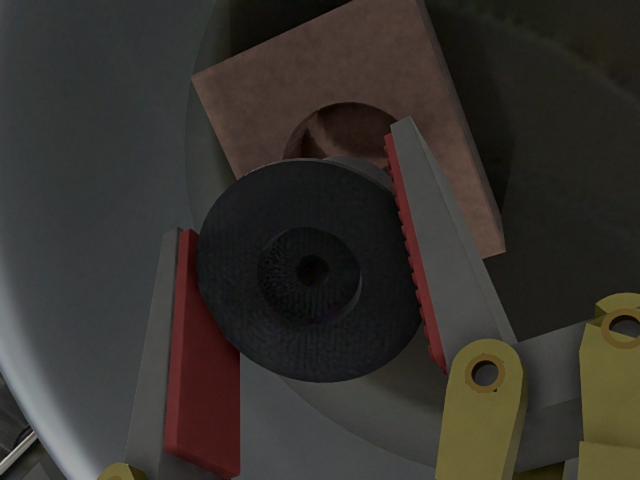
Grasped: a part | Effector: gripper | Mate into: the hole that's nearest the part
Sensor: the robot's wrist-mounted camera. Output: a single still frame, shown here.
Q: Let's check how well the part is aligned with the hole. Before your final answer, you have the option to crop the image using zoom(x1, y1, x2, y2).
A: zoom(180, 0, 540, 360)
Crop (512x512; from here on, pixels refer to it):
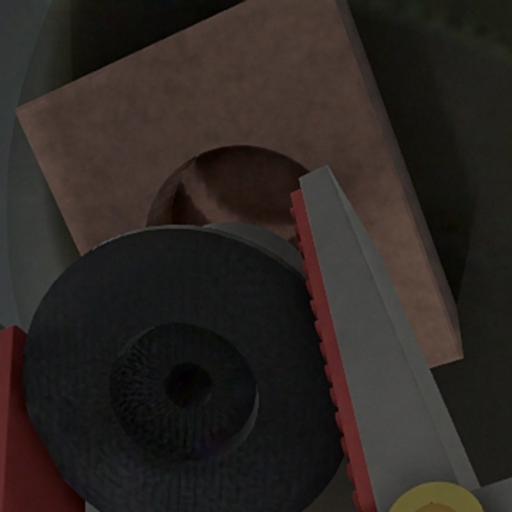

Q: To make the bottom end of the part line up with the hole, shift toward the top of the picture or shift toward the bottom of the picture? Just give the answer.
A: Up

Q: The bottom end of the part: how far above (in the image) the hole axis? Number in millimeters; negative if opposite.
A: -9.7

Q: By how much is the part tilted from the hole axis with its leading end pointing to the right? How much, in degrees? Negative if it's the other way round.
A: -0.3

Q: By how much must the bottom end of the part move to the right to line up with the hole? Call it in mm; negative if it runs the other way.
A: -0.6

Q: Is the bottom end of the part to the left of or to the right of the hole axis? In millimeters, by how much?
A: 0.6 mm right

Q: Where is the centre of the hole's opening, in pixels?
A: [242, 247]

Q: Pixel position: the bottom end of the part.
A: [233, 310]

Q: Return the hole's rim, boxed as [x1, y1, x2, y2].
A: [145, 145, 344, 343]

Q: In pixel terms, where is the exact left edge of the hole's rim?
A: [144, 242]

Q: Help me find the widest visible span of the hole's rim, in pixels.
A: 203

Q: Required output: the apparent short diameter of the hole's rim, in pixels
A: 194

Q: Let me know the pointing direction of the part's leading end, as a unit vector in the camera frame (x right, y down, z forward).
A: [0.21, -0.33, 0.92]

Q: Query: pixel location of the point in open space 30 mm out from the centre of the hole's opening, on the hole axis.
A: [213, 287]

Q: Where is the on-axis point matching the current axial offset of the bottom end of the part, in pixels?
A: [230, 263]

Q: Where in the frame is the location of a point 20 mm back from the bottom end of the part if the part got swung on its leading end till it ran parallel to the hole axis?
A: [213, 343]

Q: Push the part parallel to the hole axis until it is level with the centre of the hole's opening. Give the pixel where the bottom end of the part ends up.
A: [244, 292]
